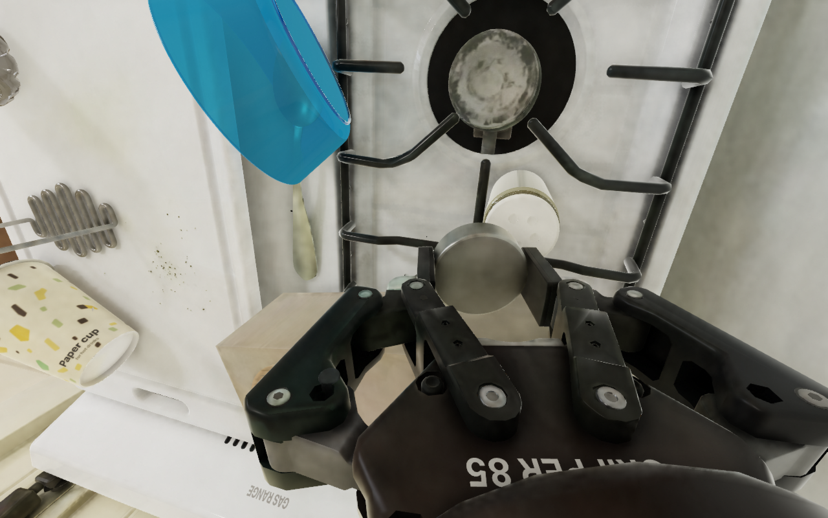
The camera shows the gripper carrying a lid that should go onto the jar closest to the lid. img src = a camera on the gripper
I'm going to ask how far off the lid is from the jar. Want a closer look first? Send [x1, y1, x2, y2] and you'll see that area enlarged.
[350, 150, 570, 370]
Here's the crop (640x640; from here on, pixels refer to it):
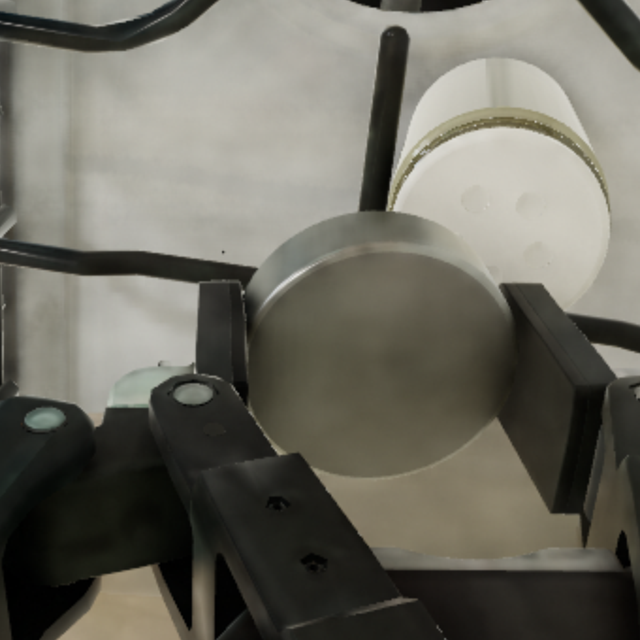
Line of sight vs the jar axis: 17°
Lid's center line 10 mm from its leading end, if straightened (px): [359, 354]
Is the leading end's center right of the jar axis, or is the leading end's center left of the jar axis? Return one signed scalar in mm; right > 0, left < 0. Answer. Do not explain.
-21
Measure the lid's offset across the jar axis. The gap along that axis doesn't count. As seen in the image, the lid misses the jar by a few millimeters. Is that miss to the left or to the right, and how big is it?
To the left, 21 mm
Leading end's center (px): [365, 330]
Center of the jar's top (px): [496, 236]
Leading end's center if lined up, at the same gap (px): [500, 288]
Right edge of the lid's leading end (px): [497, 327]
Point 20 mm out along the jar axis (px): [499, 271]
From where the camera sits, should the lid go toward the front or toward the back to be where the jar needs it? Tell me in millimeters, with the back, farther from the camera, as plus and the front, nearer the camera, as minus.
-10 mm
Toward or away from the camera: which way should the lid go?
Toward the camera
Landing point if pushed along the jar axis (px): [379, 276]
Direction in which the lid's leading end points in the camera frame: [0.01, -0.49, 0.87]
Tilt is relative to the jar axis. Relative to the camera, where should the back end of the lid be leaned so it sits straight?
Toward the camera
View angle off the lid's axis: 32°
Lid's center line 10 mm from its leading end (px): [375, 361]
